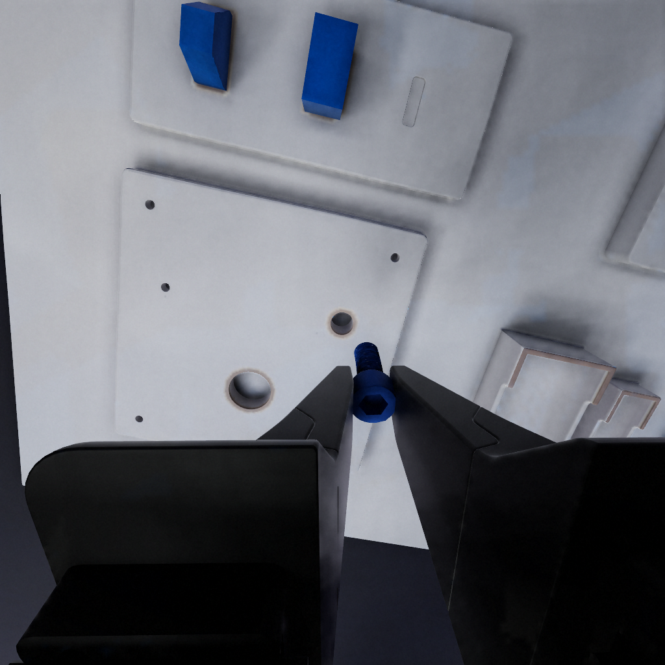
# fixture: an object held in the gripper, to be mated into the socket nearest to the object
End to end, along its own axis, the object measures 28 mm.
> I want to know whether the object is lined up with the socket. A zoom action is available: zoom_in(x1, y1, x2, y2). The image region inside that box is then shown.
zoom_in(270, 290, 410, 430)
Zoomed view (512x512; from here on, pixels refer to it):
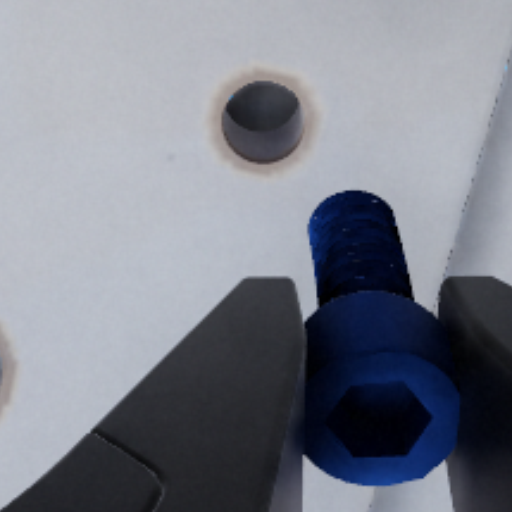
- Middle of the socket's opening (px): [263, 122]
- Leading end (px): [351, 225]
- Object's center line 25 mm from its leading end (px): [375, 394]
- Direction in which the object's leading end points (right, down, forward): [0.01, -0.45, 0.89]
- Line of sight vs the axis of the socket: 19°
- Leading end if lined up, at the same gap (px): [272, 222]
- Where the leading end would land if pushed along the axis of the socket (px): [328, 125]
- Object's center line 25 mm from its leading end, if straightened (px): [382, 360]

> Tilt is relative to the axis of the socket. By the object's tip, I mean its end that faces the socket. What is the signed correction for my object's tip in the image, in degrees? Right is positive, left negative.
-2°

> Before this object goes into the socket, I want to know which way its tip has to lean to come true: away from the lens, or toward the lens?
Away from the lens

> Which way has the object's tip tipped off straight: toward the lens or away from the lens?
Toward the lens, by 6°.

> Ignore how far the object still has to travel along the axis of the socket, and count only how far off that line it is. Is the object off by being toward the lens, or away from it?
Away from the lens, 1.5 mm.
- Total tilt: 7°
